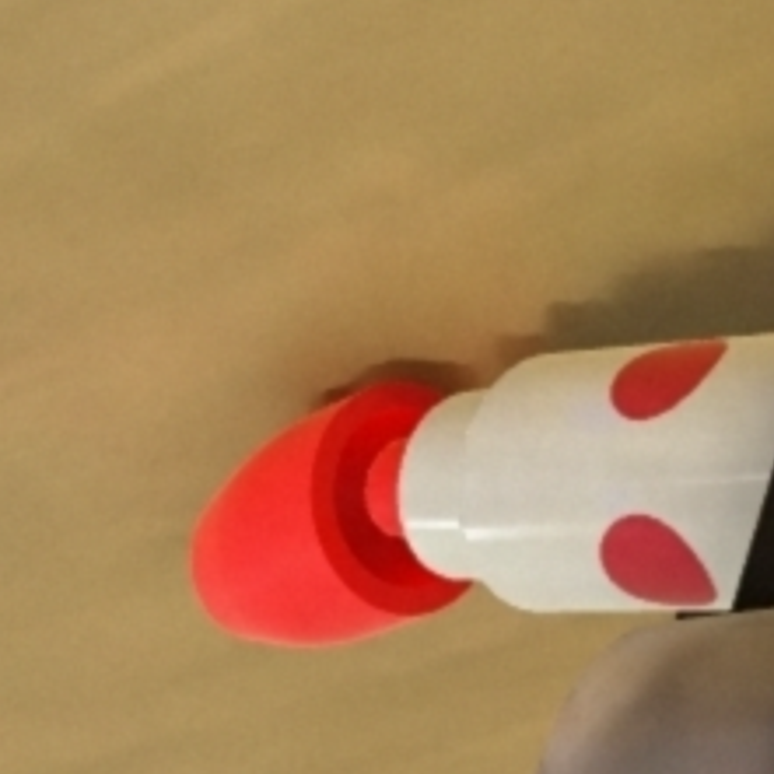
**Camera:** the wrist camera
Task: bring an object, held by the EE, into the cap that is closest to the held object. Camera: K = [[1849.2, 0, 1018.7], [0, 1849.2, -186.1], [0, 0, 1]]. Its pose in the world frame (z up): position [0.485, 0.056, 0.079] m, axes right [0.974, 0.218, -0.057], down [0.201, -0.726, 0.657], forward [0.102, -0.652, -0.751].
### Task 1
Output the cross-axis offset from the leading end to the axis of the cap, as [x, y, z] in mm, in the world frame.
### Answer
[3.1, -2.6, -2.4]
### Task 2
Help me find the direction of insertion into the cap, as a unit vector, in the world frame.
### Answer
[-0.64, -0.77, 0.00]
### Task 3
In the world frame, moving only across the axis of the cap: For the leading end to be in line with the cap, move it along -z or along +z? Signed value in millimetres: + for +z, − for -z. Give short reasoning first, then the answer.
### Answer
Move toward the bottom of the picture ≈ 1.1 mm, along [0.53, -0.44, 0.72]
Move to the far side ≈ 4.6 mm, along [0.56, -0.46, -0.69]
z: 1.1 × 0.72 + 4.6 × -0.69 = -2.4 mm
Answer: -2.4
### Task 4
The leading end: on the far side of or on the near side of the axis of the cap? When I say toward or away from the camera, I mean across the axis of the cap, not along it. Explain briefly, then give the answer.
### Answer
Leading end at (391, 487), cap at (408, 495)
Gap along the axis ≈ 3.9 mm
Pushed straight in, it lands at (357, 501)
Its miss has a component of 51.2 px to the near side
Scale that way ≈ 11.23 px/mm
Offset = 51.2 / 11.23 = 4.6 mm
Answer: Near side
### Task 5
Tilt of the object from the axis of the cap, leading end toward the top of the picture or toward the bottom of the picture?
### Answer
Up
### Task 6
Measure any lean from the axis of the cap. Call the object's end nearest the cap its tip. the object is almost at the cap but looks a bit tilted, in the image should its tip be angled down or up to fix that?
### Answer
its tip should be angled down.
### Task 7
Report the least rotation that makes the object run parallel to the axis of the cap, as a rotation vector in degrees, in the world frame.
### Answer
[-7, 6, 10]
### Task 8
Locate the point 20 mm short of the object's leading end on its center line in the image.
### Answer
(598, 477)
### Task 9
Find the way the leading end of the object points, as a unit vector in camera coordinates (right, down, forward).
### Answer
[-0.87, 0.20, 0.46]
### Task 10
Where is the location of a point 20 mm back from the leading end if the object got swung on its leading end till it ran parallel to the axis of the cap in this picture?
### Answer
(577, 408)
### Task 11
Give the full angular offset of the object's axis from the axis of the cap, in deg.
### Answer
14
